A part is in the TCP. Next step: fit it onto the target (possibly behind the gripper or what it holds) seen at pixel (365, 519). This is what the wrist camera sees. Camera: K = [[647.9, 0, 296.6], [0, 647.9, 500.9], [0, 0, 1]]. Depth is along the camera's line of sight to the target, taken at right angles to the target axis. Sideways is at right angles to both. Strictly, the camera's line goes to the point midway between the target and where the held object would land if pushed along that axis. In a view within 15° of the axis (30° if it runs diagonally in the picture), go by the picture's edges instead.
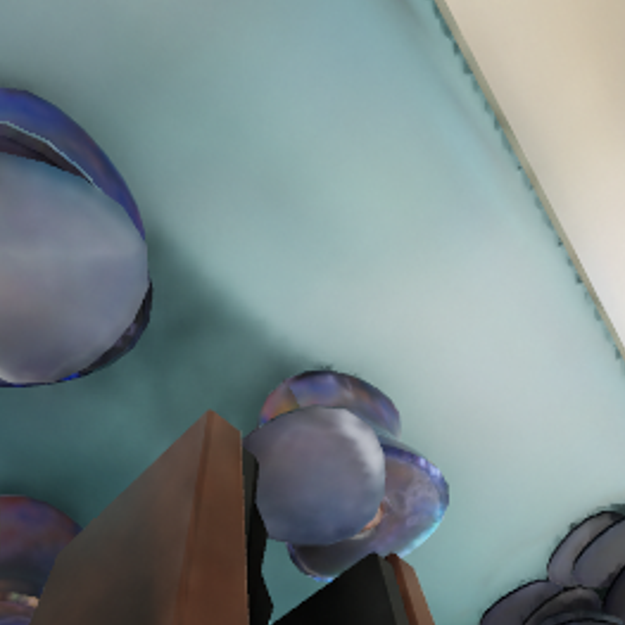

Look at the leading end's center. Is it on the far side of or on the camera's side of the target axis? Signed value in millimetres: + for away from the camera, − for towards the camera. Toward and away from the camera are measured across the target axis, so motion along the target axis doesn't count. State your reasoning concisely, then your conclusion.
Leading end at [304, 478], target at [365, 519]
Gap along the axis ≈ 2.5 mm
Pushed straight on, it lands at [299, 466]
Its miss has a component of 75.7 px towards the camera
Scale that way ≈ 6.01 px/mm
Offset = 75.7 / 6.01 = 12.6 mm
Final answer: -12.6
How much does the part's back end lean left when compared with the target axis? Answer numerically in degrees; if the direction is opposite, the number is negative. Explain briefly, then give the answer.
Leading end at [304, 478]
10 mm back along its center line: [313, 537]
If it were straight, that would be at [328, 533]
The difference has a component of 14.9 px left
At about 9.54 px/mm, that's 14.9 / 9.54 = 1.6 mm
Its back end leans asin(1.6 / 10) = 9° that way, so its leading end points right
Final answer: 9
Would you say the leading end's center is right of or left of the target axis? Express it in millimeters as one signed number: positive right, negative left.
-4.6
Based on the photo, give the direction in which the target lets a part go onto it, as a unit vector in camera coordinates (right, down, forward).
[-0.24, -0.60, 0.76]
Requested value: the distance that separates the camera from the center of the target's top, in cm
8.6 cm
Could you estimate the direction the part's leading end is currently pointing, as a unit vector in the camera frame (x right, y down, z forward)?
[-0.08, -0.64, 0.77]
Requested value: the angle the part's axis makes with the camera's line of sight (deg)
38
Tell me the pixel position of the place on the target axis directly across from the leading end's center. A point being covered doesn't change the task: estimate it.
[371, 531]
